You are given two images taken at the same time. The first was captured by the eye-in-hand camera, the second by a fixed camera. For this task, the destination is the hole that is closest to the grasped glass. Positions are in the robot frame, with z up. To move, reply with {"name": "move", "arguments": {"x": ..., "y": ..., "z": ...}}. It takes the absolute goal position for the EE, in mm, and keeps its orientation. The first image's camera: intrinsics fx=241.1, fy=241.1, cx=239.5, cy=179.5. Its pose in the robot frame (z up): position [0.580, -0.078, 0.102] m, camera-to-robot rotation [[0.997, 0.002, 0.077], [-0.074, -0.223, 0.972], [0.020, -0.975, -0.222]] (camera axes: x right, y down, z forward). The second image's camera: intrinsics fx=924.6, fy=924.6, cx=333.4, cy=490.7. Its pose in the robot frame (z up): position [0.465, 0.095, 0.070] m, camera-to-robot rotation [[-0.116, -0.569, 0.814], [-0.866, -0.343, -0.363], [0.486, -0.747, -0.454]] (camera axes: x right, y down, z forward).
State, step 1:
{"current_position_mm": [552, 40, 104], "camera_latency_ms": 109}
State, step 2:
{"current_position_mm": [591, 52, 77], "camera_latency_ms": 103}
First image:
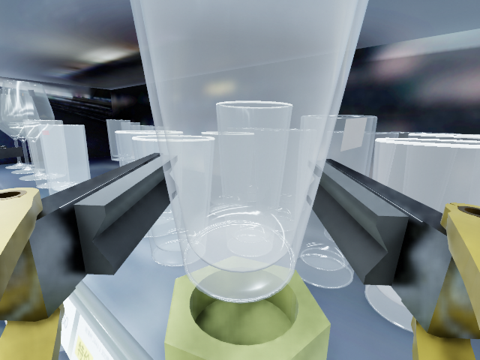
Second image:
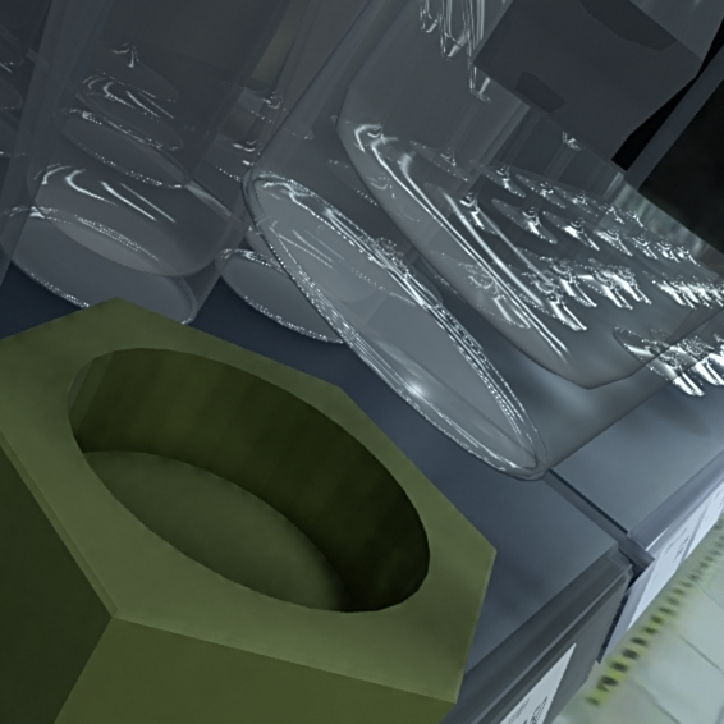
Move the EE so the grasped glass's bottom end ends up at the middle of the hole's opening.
{"name": "move", "arguments": {"x": 595, "y": 58, "z": 45}}

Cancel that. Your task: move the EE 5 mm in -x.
{"name": "move", "arguments": {"x": 586, "y": 52, "z": 77}}

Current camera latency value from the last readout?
103 ms

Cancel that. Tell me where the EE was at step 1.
[552, 40, 104]
